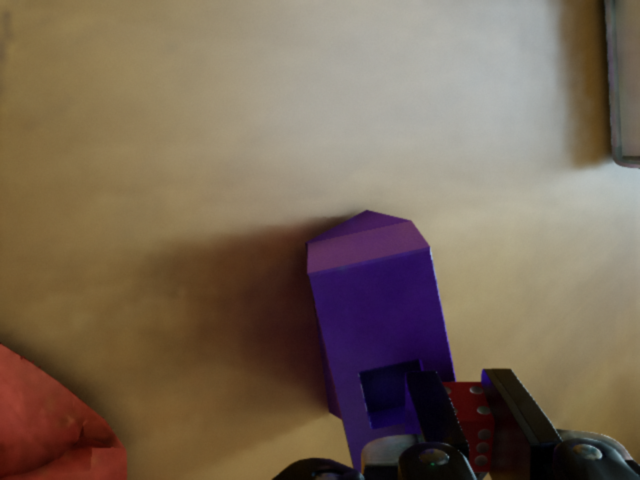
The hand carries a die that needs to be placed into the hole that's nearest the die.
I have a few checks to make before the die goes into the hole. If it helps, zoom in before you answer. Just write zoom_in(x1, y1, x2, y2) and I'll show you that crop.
zoom_in(270, 190, 560, 480)
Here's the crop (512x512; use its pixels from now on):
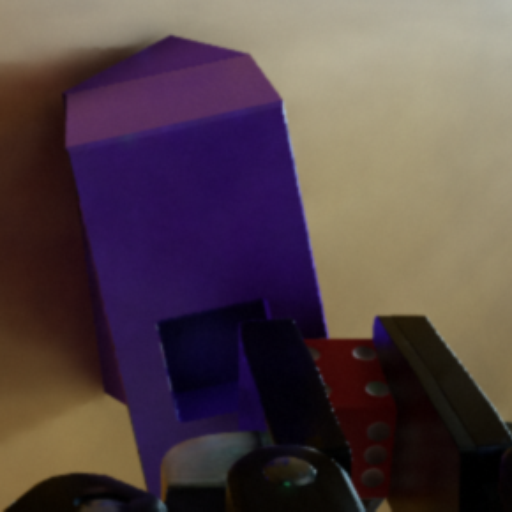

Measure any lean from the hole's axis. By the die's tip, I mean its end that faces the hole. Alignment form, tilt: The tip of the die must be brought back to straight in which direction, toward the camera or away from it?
The tip must be brought back 11° away from the camera.

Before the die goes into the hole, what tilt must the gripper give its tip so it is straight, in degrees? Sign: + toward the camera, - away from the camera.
-11°

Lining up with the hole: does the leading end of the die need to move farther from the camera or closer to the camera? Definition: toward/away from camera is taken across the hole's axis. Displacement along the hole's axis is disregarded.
closer

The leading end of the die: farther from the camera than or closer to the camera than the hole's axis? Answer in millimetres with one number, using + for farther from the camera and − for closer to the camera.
6

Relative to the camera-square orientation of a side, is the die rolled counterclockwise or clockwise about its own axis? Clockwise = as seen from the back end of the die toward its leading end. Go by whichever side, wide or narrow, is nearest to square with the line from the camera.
clockwise

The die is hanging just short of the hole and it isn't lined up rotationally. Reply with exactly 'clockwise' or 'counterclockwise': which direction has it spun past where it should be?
clockwise
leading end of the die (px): (323, 381)
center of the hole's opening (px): (222, 361)
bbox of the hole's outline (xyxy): [154, 297, 288, 423]
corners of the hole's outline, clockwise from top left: (154, 321), (267, 297), (288, 400), (178, 423)
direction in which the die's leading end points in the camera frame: [-0.02, -0.41, 0.91]
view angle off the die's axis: 39°
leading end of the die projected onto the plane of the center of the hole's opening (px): (318, 369)
